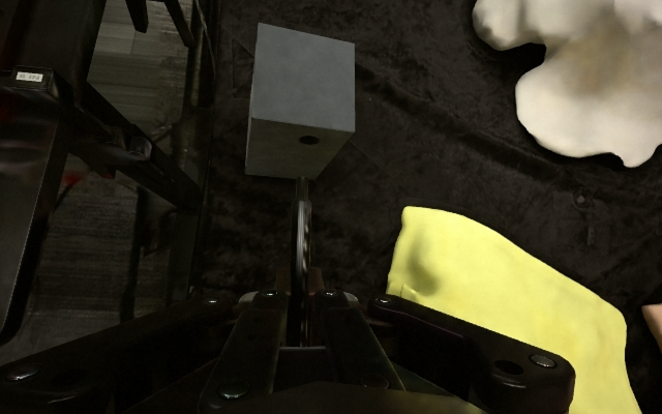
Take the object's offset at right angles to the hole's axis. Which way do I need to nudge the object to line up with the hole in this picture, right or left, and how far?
Right, 2.8 mm
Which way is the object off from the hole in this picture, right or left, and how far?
Left, 2.8 mm
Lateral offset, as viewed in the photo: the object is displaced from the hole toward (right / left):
Left
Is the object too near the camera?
No
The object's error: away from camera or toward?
Away from the camera.
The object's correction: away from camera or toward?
Toward the camera.
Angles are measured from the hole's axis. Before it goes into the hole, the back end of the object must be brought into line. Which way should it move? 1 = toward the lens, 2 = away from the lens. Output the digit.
1
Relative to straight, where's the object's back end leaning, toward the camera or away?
It's leaning away from the camera.
